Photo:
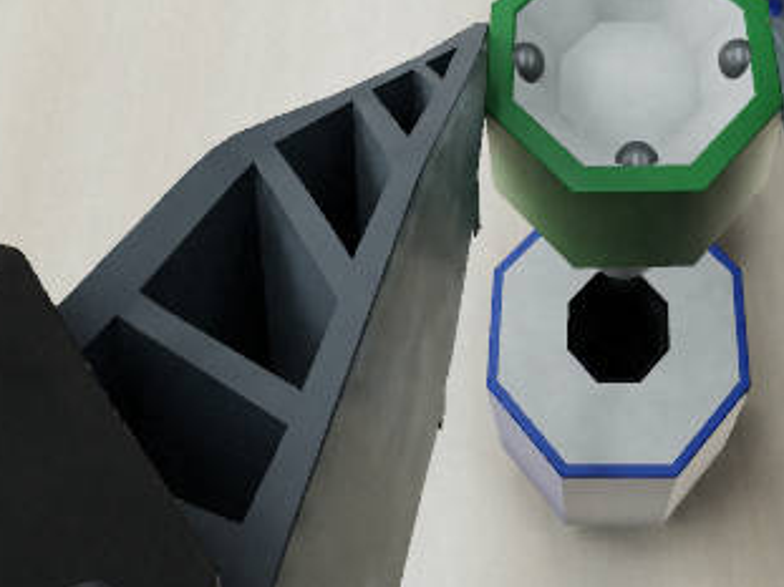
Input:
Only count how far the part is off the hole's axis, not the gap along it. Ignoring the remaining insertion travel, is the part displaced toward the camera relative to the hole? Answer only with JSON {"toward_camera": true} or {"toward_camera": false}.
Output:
{"toward_camera": false}

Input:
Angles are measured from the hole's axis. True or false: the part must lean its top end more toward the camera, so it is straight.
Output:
True
